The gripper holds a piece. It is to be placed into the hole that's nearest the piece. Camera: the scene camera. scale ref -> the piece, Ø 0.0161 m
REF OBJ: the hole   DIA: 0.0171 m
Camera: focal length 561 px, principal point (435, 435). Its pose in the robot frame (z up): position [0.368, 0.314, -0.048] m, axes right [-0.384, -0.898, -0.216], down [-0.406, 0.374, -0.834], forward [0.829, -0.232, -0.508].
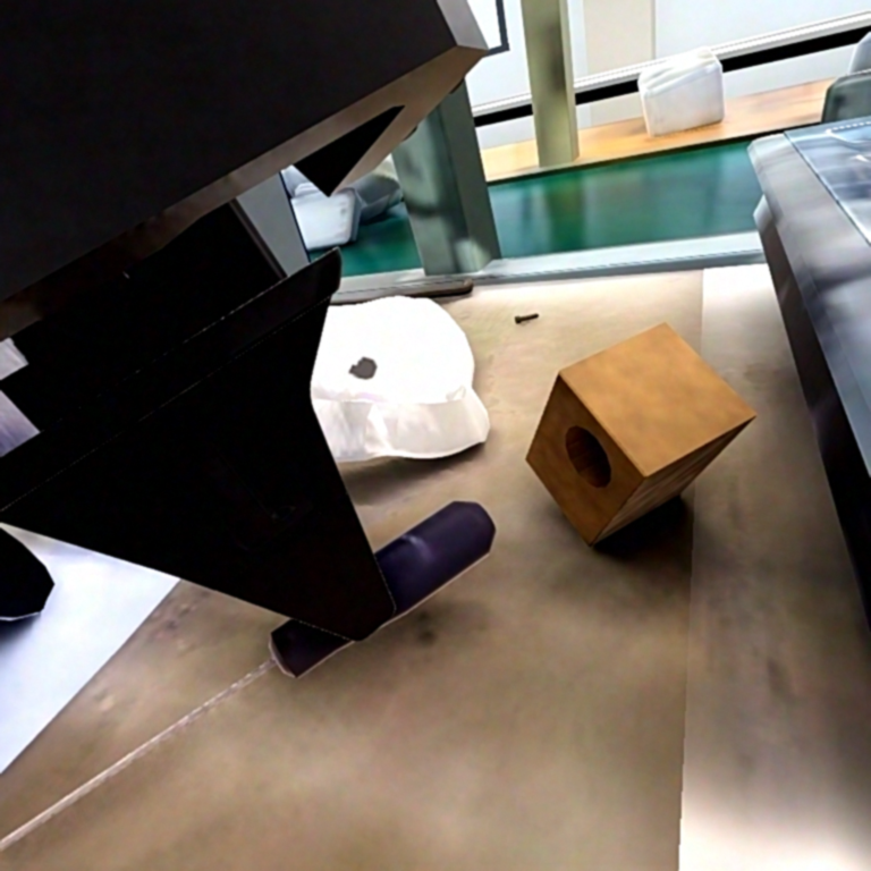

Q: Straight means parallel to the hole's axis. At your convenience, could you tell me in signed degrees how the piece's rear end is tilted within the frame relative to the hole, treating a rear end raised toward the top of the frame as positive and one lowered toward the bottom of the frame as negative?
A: -6°

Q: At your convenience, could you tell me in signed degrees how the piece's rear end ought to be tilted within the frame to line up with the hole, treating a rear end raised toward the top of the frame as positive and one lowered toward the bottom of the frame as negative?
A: +6°

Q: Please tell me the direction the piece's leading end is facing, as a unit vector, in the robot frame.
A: [0.13, -0.99, 0.09]

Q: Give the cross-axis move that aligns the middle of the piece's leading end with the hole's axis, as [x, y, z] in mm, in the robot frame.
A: [-6.5, -0.5, 7.8]

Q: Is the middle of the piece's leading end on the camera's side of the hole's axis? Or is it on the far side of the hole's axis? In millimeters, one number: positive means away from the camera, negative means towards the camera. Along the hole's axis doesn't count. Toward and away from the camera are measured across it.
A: 10.1

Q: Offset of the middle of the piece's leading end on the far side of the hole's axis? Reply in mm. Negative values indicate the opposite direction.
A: 10.1

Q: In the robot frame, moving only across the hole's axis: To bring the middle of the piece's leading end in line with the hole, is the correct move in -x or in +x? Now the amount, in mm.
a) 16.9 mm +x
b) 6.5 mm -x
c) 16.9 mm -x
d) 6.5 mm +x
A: b

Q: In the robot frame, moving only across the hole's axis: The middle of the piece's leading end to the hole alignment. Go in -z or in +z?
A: +z

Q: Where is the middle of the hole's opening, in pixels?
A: (587, 457)

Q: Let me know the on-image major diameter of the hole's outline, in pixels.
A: 69 px

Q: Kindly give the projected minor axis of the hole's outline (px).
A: 34 px

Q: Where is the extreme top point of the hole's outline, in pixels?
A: (569, 427)

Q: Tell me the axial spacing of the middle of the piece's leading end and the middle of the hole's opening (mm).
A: 27.8 mm

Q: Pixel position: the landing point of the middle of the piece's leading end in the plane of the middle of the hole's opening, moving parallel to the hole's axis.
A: (572, 471)
